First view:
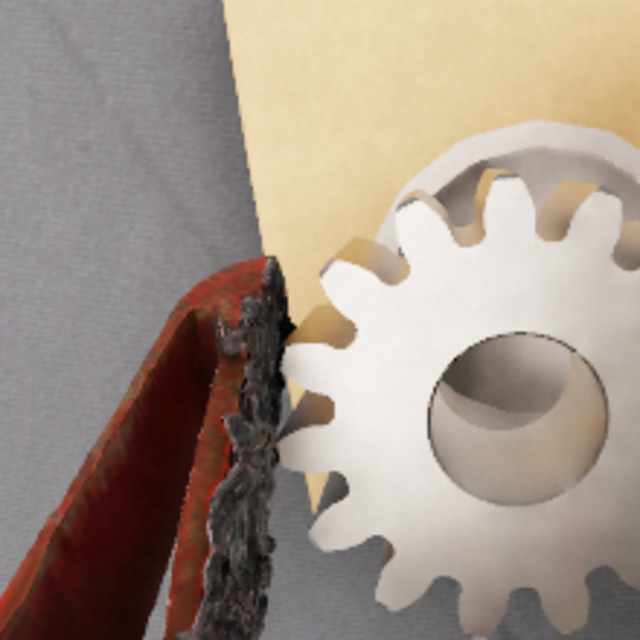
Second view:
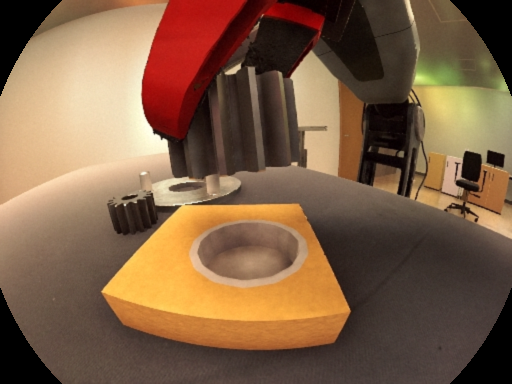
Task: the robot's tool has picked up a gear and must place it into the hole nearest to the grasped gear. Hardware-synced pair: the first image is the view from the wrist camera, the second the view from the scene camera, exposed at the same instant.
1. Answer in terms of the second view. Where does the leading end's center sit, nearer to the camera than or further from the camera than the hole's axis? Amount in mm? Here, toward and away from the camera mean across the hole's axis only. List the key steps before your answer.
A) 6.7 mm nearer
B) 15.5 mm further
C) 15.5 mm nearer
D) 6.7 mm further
The second view: leading end at [236, 164], hole at [248, 244]
The first view: leading end at [502, 363], hole at [543, 301]
Let g be the gap along the axis, d the offset away from the second view's camera, and s the offset to the right in the second view
s ≈ -2.9 mm
In the second view it looks 26.1 mm out along the axis: 0.84 g + 0.55 d + 0.01 s = 26.1
In the first view it looks -6.5 mm across the axis (right is positive): 1.0 d - 0.08 s = -6.5
Solving: g = 35.5 mm, d = -6.7 mm
Answer: A

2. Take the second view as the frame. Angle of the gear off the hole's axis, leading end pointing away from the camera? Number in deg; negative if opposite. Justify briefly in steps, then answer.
If it were straight, the gear would be seen about 81° from end-on
It's seen about 84° from end-on
Its rear end leans 84 - 81 = 3° further from the camera, so its leading end points nearer to the camera
Answer: -3

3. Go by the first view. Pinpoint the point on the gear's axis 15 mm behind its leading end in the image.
[510, 394]

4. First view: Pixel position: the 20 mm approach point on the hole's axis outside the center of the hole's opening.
[556, 336]

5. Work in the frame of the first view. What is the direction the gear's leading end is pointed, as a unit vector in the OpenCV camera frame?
[0.05, 0.07, 1.00]

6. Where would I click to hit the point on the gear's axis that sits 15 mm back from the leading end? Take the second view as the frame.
[231, 120]

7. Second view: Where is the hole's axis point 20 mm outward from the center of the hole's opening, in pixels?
[246, 201]

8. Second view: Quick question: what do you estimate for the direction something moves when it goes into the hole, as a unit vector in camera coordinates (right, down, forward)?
[0.03, 0.95, 0.30]

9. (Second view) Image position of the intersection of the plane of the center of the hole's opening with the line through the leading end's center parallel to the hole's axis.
[242, 254]

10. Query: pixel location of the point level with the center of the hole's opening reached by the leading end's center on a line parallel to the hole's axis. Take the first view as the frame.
[492, 294]

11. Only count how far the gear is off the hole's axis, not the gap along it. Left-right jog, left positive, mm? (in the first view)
-7.3 mm

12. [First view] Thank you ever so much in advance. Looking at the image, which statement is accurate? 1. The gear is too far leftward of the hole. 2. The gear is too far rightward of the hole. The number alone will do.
1

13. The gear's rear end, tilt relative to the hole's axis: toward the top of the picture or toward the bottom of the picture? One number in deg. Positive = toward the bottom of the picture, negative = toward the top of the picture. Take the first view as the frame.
-5

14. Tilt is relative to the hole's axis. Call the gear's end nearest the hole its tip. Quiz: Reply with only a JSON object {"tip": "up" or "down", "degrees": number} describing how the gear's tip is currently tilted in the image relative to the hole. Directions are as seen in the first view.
{"tip": "down", "degrees": 5}
